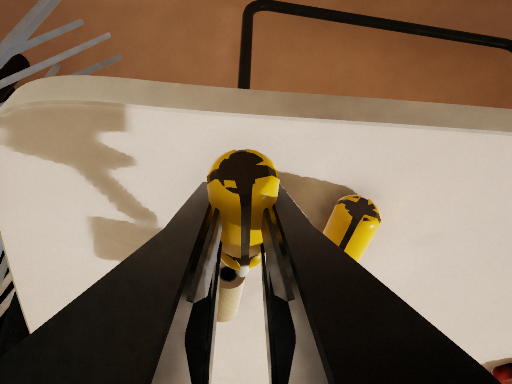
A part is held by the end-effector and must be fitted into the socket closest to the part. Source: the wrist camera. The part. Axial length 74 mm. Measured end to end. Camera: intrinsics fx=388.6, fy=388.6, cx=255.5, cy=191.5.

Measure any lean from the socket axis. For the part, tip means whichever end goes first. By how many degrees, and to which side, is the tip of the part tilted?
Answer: 4° to the right
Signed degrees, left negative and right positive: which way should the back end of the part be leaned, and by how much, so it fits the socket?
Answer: +4°
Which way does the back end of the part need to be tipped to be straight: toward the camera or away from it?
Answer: The back end needs to be tipped away from the camera.
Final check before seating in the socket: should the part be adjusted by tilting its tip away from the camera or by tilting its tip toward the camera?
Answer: It should be adjusted by tilting its tip 18° toward the camera.
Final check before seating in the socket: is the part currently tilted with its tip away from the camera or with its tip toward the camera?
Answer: It is tilted with its tip 18° away from the camera.
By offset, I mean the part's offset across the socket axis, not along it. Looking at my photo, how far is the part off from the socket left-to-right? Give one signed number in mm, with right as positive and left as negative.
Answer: +5.5 mm
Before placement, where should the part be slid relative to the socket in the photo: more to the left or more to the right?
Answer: It should be slid more to the left.
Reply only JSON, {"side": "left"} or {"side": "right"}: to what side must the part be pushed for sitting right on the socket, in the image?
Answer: {"side": "left"}
